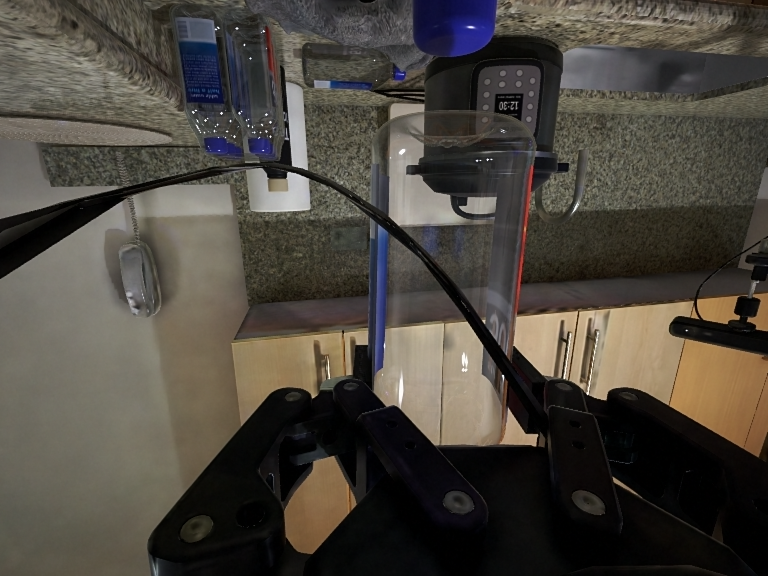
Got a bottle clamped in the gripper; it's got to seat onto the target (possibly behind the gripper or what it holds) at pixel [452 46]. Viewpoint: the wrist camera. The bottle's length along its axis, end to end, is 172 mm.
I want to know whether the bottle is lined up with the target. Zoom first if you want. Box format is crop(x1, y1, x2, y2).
crop(250, 0, 620, 370)
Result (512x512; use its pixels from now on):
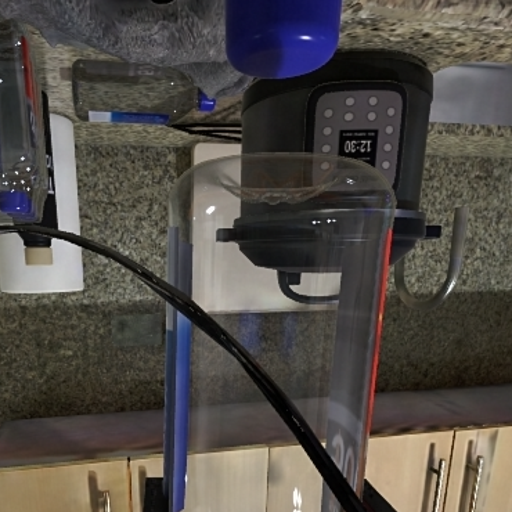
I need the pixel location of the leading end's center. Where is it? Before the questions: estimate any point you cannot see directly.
(276, 173)
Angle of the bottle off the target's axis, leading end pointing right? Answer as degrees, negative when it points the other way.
1
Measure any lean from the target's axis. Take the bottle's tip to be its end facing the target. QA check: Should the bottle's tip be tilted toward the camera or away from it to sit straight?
The tip should be tilted 4° toward the camera.
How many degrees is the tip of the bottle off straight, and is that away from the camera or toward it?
4°, away from the camera
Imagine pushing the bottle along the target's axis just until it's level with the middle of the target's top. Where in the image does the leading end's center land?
(280, 63)
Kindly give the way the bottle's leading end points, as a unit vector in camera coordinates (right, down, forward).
[0.03, -0.98, -0.21]
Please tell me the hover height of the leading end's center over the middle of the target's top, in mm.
28.1 mm
